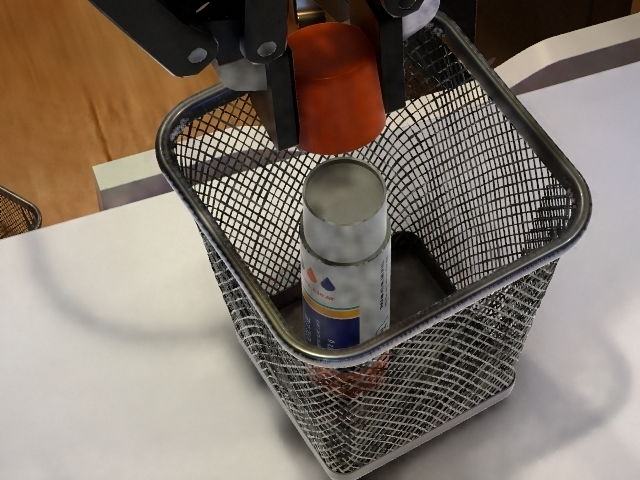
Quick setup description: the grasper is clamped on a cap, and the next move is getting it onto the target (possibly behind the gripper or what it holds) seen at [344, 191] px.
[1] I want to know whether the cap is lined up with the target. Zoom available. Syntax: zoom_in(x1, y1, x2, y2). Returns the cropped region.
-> zoom_in(210, 0, 520, 310)
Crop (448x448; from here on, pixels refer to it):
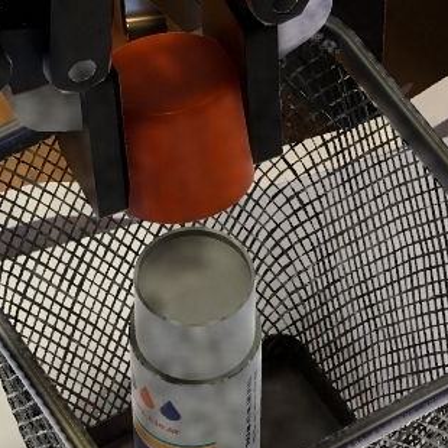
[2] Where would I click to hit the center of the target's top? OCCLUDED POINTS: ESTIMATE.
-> (194, 276)
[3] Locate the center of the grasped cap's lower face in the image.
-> (183, 180)
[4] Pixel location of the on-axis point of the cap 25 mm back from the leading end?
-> (163, 72)
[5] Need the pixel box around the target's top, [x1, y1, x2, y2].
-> [133, 226, 255, 326]
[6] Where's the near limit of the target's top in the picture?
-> (195, 327)
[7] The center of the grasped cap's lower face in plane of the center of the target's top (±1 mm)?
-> No
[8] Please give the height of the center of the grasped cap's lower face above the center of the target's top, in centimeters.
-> 2.48 cm
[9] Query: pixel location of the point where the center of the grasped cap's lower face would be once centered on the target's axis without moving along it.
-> (193, 201)
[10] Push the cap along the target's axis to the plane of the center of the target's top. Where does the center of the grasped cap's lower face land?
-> (184, 255)
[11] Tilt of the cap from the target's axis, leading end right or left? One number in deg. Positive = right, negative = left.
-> 7
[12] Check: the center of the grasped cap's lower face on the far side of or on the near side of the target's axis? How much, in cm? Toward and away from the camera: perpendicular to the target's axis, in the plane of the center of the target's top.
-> Far side, 0.51 cm
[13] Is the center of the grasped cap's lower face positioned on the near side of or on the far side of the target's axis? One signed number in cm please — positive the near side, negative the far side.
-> -0.51
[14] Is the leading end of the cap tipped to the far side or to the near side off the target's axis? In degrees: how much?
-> Near side, 17°
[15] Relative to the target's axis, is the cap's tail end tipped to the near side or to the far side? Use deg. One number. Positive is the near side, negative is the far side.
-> -17
